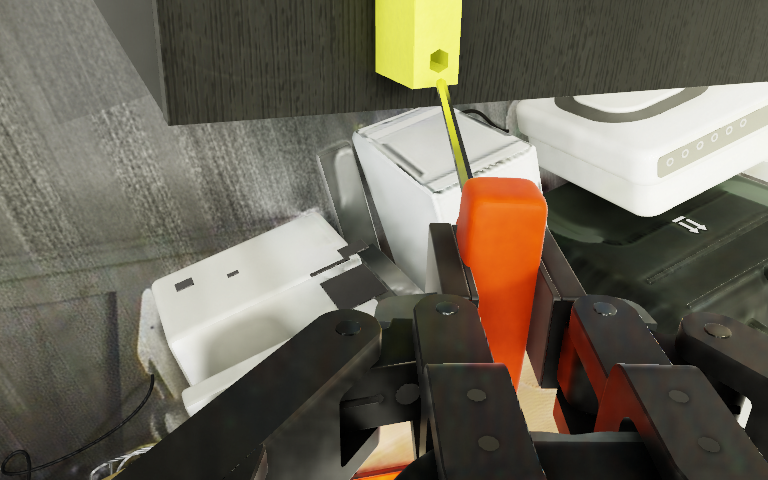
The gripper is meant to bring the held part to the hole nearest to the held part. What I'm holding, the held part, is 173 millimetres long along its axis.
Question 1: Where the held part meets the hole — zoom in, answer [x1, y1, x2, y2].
[400, 30, 500, 130]
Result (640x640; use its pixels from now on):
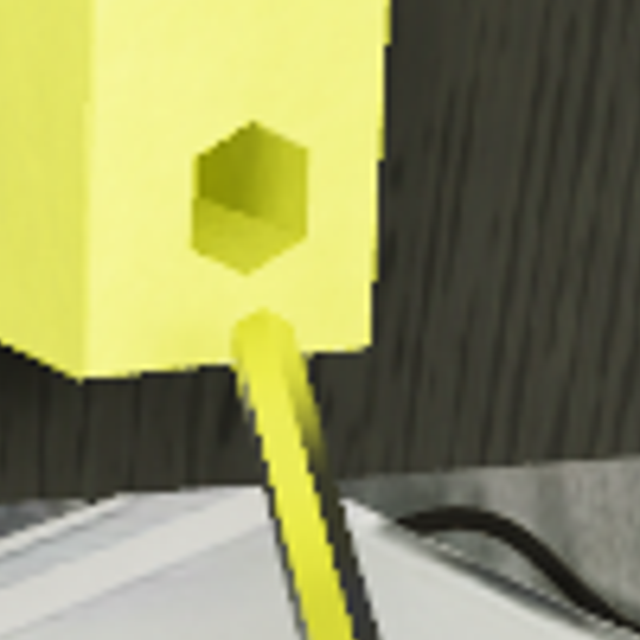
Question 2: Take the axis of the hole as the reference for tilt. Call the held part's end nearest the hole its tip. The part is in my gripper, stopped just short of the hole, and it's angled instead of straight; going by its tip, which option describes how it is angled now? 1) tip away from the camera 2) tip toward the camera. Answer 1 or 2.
1
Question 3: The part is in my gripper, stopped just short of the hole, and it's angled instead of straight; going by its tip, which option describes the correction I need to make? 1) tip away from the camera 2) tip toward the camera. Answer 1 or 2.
2
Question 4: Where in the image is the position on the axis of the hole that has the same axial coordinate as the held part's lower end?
[292, 214]
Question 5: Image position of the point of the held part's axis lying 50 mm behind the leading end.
[320, 614]
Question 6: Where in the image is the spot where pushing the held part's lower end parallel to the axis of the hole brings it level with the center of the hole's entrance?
[219, 318]
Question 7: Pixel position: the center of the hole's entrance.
[249, 198]
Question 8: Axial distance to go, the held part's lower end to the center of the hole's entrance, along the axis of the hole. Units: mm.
5.9 mm
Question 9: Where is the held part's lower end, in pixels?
[261, 335]
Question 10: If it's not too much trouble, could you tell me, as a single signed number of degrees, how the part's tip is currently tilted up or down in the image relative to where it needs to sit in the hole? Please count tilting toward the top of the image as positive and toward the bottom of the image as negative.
+15°
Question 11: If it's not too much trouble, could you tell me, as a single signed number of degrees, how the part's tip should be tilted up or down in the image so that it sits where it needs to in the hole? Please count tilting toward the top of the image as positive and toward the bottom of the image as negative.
-15°
